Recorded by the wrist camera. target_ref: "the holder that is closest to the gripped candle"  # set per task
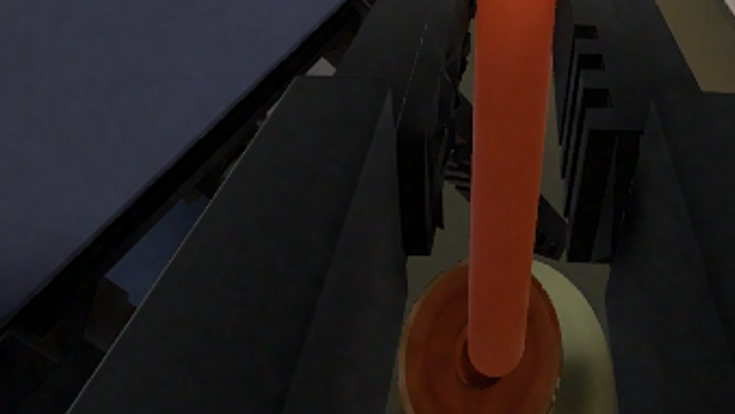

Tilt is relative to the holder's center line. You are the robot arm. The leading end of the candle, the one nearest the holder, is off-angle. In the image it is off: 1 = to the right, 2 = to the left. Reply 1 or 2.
2
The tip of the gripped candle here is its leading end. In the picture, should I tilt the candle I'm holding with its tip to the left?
No
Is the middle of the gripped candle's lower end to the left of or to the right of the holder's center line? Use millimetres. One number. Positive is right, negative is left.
4
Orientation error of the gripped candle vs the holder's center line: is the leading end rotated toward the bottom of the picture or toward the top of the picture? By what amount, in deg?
Down, 20 degrees
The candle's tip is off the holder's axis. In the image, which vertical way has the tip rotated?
Down
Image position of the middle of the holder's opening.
[480, 348]
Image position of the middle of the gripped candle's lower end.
[495, 346]
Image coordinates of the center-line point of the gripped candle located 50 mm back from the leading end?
[506, 170]
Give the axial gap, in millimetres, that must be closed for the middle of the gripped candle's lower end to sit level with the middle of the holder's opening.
Can't tell exactly when looking along the axis: about 0 to 12 mm. A look from the side would help.
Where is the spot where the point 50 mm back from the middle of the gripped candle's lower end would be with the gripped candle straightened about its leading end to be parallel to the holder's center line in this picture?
[461, 291]
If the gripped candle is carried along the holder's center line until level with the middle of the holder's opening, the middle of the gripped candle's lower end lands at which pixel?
[498, 349]
